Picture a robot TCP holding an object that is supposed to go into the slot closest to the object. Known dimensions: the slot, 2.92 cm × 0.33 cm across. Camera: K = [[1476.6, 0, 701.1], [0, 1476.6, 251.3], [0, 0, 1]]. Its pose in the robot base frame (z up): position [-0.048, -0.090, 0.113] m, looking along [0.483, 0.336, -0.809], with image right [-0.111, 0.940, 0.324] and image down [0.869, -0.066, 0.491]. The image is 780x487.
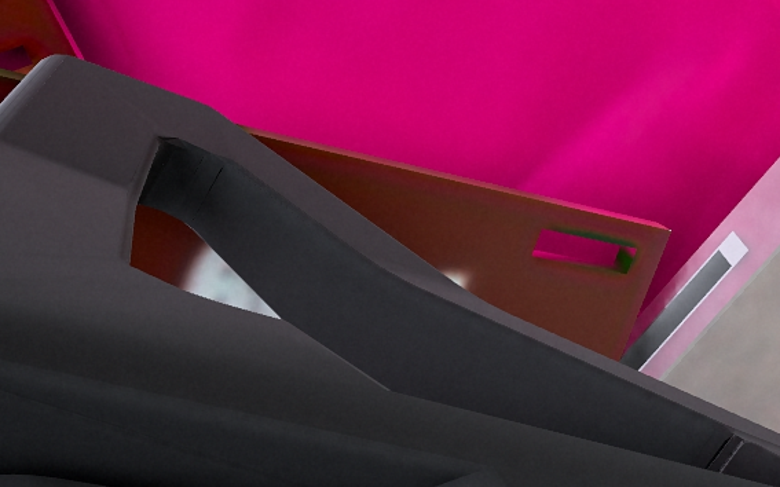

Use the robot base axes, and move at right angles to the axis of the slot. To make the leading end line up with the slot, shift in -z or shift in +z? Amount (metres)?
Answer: 0.000 m
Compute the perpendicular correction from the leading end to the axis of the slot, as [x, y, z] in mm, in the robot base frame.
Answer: [-0.3, 0.2, 0.1]
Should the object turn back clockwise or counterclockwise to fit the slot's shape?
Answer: clockwise
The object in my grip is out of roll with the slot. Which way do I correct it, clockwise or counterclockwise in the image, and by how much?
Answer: Clockwise, by 15.4°.
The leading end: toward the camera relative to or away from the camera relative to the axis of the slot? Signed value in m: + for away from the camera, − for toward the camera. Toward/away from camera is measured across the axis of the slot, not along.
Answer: 0.000
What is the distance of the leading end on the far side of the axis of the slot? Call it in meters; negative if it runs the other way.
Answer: 0.000
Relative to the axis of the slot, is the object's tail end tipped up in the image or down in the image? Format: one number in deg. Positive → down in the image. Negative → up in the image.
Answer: 12.4
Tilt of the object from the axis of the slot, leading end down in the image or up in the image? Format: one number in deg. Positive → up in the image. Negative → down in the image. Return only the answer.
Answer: 12.4
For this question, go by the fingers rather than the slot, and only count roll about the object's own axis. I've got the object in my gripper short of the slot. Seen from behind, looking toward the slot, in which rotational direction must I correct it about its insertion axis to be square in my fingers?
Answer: Clockwise
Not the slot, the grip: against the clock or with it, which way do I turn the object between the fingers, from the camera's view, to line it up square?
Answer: with
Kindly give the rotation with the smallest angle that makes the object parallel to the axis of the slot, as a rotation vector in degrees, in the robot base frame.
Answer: [4, -6, -11]
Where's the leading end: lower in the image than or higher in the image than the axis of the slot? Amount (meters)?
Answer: 0.000 m
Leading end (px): (618, 340)
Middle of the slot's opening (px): (643, 349)
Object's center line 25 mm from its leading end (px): (446, 315)
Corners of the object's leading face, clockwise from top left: (657, 222), (671, 230), (580, 456), (567, 445)
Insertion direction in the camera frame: [0.61, 0.36, 0.71]
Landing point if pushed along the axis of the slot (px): (641, 351)
